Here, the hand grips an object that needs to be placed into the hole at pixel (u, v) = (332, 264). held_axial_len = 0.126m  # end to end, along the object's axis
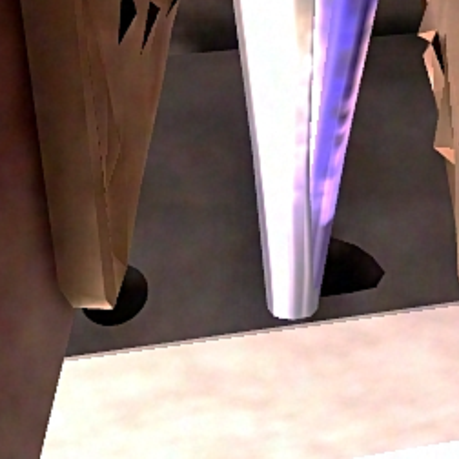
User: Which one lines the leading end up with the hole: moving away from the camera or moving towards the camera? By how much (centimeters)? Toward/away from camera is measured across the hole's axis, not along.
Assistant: away, 1.09 cm

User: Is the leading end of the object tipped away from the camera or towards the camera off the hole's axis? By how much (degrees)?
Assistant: away, 1 deg

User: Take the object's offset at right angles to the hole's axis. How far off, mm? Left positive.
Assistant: 4.7 mm

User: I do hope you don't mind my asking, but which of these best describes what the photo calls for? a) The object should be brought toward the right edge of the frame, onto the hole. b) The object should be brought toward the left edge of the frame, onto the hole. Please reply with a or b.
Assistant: a
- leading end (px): (292, 307)
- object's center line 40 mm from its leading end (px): (300, 66)

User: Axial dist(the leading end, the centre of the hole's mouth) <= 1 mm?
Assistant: no
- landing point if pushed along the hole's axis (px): (291, 340)
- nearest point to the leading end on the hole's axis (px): (335, 232)
